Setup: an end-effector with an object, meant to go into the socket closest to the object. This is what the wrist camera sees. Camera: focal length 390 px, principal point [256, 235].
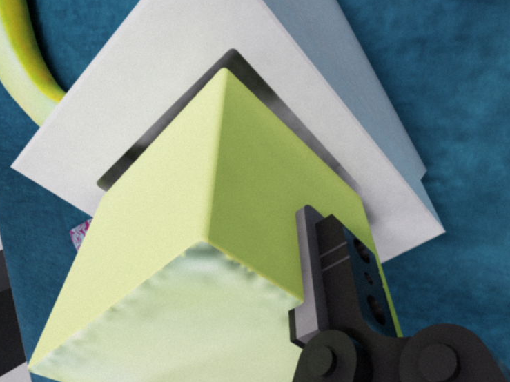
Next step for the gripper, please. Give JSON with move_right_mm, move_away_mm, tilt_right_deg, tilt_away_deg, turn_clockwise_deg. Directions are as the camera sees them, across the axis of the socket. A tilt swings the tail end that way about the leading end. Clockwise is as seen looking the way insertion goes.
{"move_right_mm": 0.1, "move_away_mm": -3.4, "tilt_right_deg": 0, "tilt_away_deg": 0, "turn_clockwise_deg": 3}
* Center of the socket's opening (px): [232, 188]
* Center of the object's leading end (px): [231, 196]
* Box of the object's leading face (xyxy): [100, 63, 362, 277]
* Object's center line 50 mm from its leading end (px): [223, 307]
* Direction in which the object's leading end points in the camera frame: [0.00, -0.72, 0.70]
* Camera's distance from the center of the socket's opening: 14.7 cm
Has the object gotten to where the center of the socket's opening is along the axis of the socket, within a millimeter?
Yes
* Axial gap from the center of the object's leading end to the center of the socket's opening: 0.5 mm
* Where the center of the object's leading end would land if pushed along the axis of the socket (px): [231, 195]
